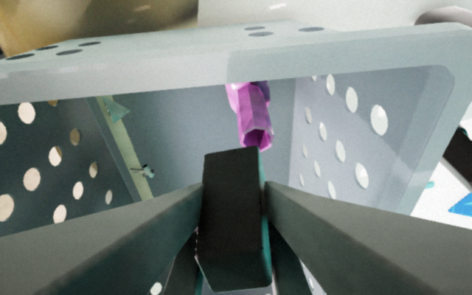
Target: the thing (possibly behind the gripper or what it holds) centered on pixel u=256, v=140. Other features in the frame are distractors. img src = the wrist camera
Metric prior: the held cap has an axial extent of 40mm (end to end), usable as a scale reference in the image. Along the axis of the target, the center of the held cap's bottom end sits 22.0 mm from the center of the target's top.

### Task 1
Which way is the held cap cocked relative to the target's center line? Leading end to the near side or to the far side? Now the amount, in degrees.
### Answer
6.5° to the far side
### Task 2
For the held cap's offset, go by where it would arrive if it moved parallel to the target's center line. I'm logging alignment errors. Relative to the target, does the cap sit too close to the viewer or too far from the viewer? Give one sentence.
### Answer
It sits too close to the viewer.
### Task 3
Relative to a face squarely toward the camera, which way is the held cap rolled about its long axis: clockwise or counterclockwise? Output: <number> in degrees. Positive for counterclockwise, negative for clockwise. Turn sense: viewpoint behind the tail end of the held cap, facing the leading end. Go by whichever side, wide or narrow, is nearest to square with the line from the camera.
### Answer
+12.7
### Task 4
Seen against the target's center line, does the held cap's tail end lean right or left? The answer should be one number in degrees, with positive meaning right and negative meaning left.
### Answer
-2.7
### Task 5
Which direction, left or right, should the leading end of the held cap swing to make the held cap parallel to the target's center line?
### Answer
left
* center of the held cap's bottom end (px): (236, 171)
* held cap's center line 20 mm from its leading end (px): (235, 212)
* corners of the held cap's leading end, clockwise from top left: (202, 154), (258, 144), (267, 187), (216, 195)
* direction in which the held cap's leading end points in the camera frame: [0.01, -0.55, 0.83]
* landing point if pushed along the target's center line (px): (233, 134)
